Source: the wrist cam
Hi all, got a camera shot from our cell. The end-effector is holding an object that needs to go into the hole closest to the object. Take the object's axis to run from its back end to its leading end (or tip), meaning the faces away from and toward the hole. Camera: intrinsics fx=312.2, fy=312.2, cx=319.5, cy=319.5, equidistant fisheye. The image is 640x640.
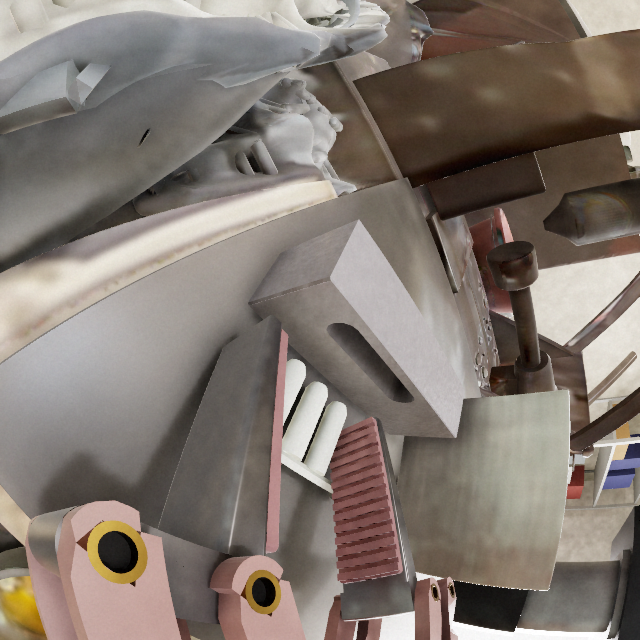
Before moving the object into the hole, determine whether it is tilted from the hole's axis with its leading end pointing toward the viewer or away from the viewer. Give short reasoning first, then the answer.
If it were straight, the object would be seen about 67° from end-on
It's seen about 62° from end-on
Its back end leans 67 - 62 = 5° toward the viewer, so its leading end points away from the viewer
So: Away
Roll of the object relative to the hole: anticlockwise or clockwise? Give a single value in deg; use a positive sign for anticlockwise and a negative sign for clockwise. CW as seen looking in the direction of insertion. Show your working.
Across its leading end, its midline runs from x=265, y=331 to x=343, y=409
Matched to the hole, that would run from x=265, y=331 to x=343, y=410
So it's rolled about 0°
So: 0
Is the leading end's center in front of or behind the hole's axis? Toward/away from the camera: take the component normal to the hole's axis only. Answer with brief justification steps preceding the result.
Leading end at x=308, y=375, hole at x=375, y=369
Gap along the axis ≈ 8.7 mm
Pushed straight in, it lands at x=317, y=355
Its miss has a component of 7.8 px away from the viewer
Scale that way ≈ 1.31 px/mm
Offset = 7.8 / 1.31 = 6.0 mm
So: Behind
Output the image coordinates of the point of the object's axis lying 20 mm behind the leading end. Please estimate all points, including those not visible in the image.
x=286, y=425
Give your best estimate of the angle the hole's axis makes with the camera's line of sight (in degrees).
62°
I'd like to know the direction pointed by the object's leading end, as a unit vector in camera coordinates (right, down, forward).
[0.34, -0.70, 0.62]
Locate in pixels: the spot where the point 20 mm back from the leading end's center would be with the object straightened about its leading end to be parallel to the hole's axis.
x=285, y=426
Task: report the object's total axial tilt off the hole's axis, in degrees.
6°
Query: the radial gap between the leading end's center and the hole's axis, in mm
21.7 mm
